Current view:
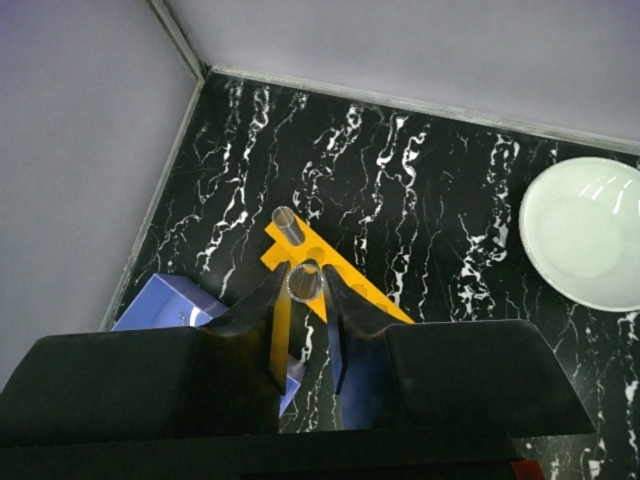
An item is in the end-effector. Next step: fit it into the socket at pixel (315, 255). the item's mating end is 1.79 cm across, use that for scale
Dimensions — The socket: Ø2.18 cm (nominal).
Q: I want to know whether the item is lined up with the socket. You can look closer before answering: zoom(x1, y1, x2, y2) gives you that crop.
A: zoom(250, 200, 350, 300)
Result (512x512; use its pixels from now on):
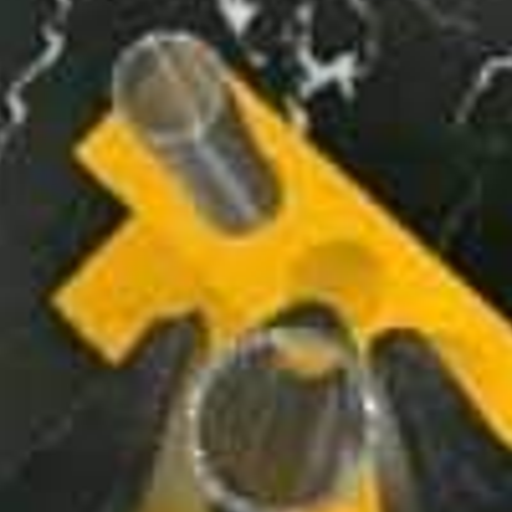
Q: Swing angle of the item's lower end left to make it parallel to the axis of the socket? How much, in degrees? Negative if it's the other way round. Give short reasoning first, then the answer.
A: Lower end at [310, 338]
50 mm back along its center line: [306, 350]
If it were straight, that would be at [289, 313]
The difference has a component of 16.6 px right
At about 5.31 px/mm, that's 16.6 / 5.31 = 3.1 mm
Its upper end leans asin(3.1 / 50) = 4° that way, so its lower end points left
Final answer: -4
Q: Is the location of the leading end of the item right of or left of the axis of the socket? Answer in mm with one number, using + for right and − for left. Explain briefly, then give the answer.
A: Lower end at [310, 338], socket at [337, 281]
Gap along the axis ≈ 2.0 mm
Pushed straight in, it lands at [311, 339]
Its miss has a component of 26.2 px left
Scale that way ≈ 4.4 px/mm
Offset = 26.2 / 4.4 = 6.0 mm
Final answer: -6.0
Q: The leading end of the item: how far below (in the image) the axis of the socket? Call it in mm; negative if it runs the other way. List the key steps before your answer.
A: Lower end at [310, 338], socket at [337, 281]
Gap along the axis ≈ 2.0 mm
Pushed straight in, it lands at [311, 339]
Its miss has a component of 57.3 px down in the image
Scale that way ≈ 4.4 px/mm
Offset = 57.3 / 4.4 = 13.0 mm
Final answer: +13.0
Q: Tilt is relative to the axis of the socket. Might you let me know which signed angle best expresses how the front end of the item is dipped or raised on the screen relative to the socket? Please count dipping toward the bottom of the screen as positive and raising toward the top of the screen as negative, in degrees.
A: -8°
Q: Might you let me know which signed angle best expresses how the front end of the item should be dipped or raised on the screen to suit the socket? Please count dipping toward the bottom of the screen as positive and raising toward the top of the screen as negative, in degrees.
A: +8°
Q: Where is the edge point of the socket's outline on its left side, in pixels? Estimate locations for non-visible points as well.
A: [288, 281]
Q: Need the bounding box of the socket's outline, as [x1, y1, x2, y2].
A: [289, 234, 385, 329]
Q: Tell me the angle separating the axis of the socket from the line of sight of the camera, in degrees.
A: 8
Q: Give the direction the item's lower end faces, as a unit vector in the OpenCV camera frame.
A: [-0.02, 0.05, 1.00]
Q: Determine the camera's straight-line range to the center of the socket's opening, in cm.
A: 30.7 cm
